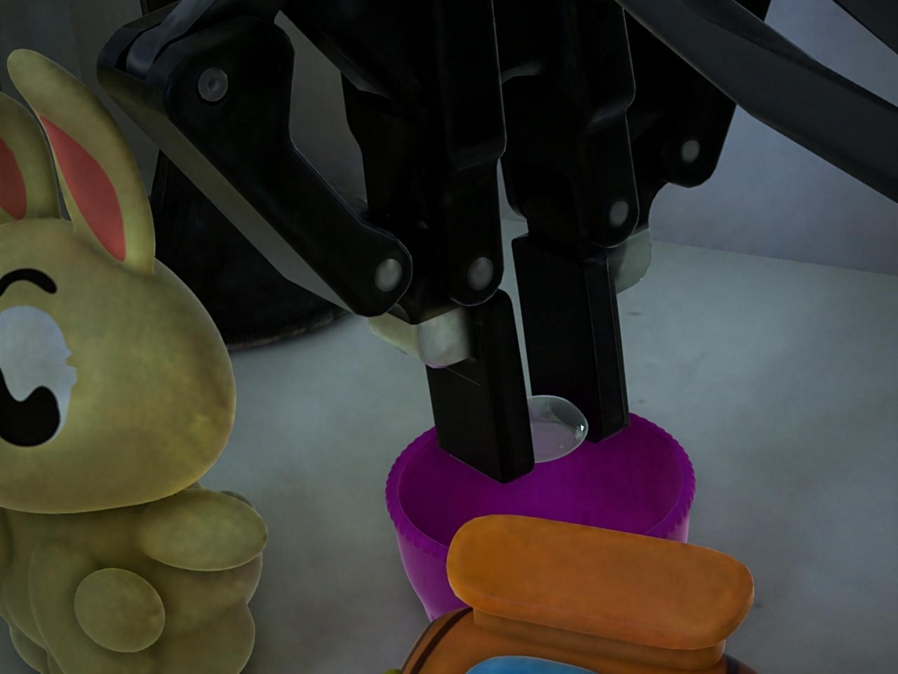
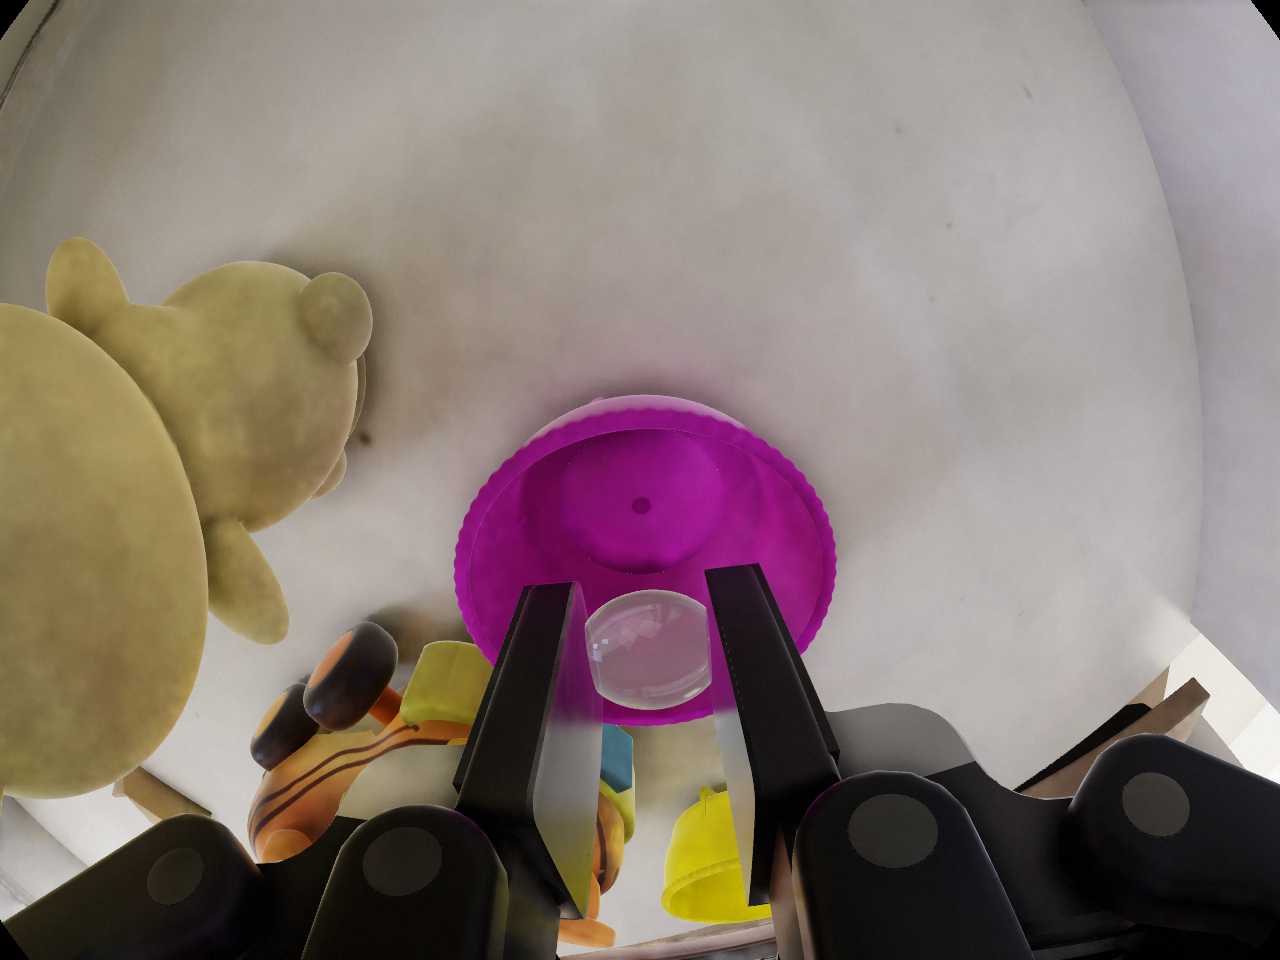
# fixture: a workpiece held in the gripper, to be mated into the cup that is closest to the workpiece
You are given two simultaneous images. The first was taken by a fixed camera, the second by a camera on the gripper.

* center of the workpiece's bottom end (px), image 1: [538, 441]
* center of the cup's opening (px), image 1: [539, 477]
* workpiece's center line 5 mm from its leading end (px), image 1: [535, 419]
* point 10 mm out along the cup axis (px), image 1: [536, 433]
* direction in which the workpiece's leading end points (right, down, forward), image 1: [0.13, 0.88, 0.45]
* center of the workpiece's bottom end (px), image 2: [651, 641]
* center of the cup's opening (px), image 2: [647, 603]
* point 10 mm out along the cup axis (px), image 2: [651, 647]
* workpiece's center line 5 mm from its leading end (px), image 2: [651, 664]
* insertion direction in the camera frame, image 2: [-0.03, -0.41, 0.91]
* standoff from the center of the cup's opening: 8.2 mm
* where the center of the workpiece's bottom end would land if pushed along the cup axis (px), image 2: [648, 605]
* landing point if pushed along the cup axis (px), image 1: [540, 478]
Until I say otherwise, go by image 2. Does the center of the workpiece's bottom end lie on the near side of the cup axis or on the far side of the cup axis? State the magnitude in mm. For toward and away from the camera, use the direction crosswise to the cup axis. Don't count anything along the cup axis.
0.4 mm to the far side
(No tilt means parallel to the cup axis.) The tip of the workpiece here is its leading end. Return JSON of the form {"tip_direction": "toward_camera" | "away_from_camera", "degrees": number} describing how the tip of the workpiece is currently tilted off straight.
{"tip_direction": "away_from_camera", "degrees": 4}
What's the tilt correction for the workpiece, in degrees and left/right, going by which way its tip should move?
2° left
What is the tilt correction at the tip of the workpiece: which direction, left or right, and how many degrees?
Left, 2°
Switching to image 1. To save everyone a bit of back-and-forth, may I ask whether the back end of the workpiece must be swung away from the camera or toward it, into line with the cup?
Toward
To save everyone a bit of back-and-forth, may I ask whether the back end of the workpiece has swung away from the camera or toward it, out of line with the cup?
Away
